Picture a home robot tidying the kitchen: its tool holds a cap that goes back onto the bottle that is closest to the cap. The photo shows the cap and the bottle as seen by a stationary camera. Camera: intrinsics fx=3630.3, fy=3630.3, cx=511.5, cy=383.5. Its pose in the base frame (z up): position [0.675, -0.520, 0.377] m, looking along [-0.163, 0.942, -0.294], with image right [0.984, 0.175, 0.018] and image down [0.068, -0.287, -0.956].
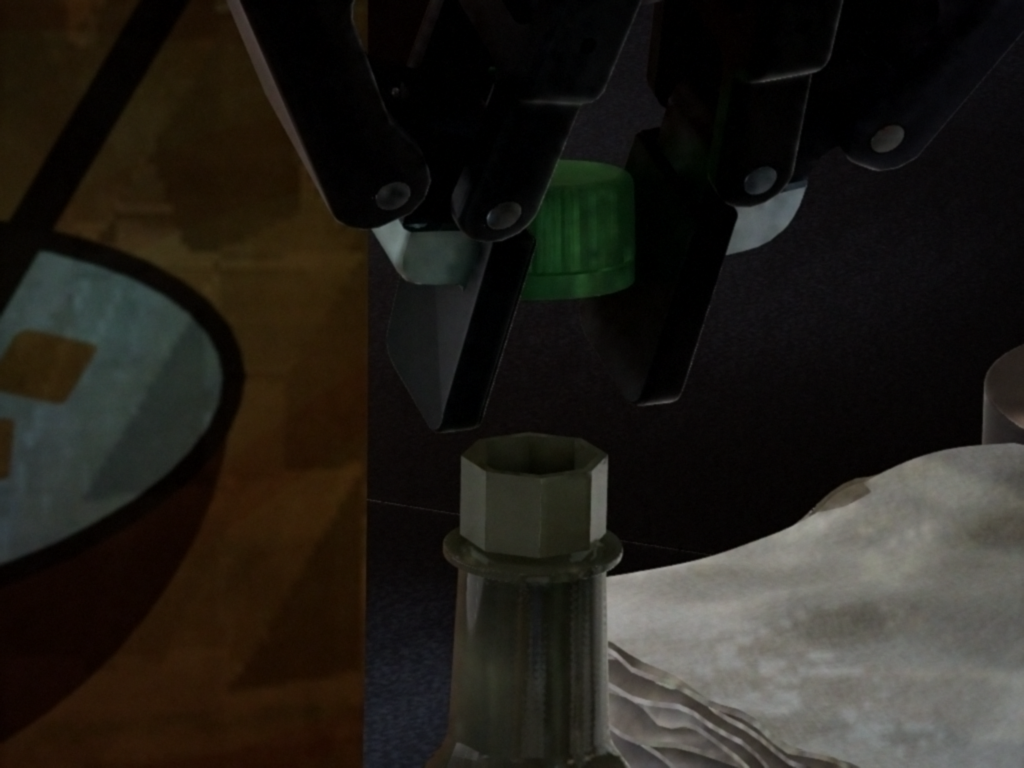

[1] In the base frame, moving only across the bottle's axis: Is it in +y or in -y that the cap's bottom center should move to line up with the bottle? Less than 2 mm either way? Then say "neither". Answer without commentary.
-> neither
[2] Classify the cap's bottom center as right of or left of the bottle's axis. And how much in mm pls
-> right, 1 mm
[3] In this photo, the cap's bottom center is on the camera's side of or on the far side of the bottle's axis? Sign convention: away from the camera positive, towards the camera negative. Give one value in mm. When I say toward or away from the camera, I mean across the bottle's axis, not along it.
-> 1
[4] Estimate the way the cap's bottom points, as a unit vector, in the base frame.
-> [0.04, -0.07, -1.00]
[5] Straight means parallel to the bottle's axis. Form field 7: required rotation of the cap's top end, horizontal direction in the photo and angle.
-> Right, 2°
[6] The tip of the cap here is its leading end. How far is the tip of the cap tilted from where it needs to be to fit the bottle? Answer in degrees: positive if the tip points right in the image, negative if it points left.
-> +2°
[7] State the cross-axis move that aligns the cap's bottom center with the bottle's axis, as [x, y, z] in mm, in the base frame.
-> [-0.6, -0.7, 0.0]
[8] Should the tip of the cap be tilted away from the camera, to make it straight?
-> Yes
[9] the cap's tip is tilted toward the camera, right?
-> yes
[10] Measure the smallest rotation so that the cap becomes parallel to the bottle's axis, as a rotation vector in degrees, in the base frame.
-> [4, 2, 0]
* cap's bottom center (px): (543, 281)
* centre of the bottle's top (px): (534, 454)
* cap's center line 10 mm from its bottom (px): (542, 212)
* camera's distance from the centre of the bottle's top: 52.5 cm
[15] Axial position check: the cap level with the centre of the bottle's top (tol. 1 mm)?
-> no
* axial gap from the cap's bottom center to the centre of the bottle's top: 26 mm
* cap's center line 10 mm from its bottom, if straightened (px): (544, 213)
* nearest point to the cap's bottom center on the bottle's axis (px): (538, 282)
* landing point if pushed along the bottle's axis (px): (539, 453)
